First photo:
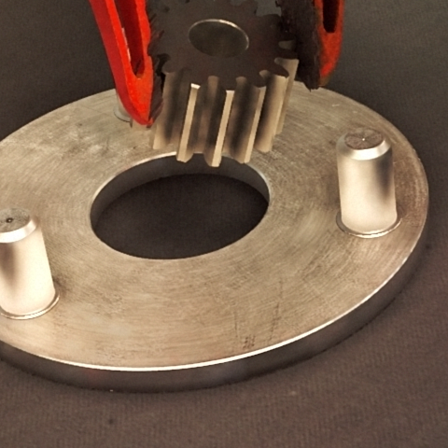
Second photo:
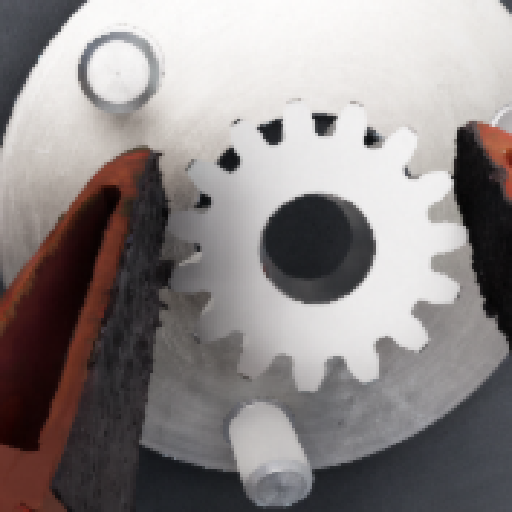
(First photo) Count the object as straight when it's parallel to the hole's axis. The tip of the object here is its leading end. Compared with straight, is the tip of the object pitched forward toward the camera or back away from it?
The tip is pitched back away from the camera.

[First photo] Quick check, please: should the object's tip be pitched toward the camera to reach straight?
Yes

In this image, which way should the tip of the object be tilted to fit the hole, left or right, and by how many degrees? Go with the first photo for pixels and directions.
Right, 15 degrees

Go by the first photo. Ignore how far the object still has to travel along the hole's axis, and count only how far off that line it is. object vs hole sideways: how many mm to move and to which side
10.0 mm, left

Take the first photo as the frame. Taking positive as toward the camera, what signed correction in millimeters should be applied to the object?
-3.9 mm

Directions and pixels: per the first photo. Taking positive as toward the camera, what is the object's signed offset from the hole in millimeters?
+3.9 mm
